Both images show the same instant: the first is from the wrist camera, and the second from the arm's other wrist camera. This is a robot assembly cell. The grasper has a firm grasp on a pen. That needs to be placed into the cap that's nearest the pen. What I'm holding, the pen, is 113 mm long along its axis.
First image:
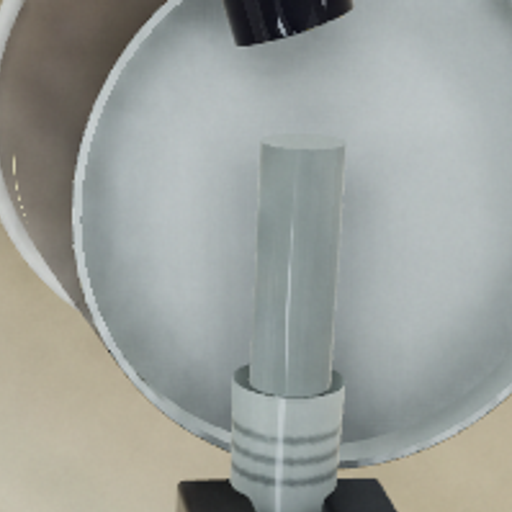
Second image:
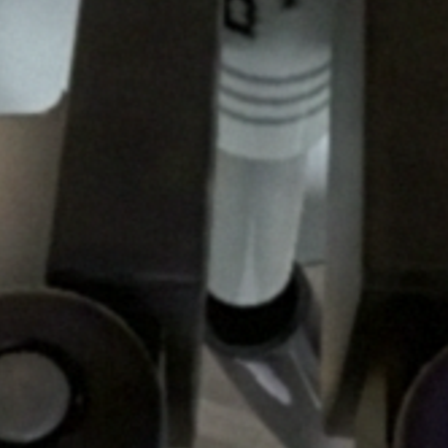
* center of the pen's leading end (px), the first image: (303, 141)
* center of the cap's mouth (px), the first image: (295, 27)
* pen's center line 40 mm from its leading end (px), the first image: (283, 489)
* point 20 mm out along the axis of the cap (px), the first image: (346, 209)
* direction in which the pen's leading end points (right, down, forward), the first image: [0.00, -0.94, -0.34]
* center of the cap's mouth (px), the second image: (249, 299)
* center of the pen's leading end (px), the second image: (244, 263)
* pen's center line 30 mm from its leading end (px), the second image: (264, 72)
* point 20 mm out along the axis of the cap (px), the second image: (191, 207)
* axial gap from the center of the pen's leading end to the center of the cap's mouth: 11.2 mm
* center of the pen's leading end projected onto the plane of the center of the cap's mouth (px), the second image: (274, 312)
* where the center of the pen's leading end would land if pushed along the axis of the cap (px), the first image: (273, 37)

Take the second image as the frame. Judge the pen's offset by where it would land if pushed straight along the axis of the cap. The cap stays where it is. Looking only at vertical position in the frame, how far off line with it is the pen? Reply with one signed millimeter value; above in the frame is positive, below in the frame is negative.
-1.7 mm

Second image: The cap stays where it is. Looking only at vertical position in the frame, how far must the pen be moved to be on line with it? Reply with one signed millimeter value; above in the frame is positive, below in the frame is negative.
+1.7 mm

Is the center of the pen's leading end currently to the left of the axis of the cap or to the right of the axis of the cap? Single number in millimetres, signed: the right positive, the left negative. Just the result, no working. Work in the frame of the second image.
2.6

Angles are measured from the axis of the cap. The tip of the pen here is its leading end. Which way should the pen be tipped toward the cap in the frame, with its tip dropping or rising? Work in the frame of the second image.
rising
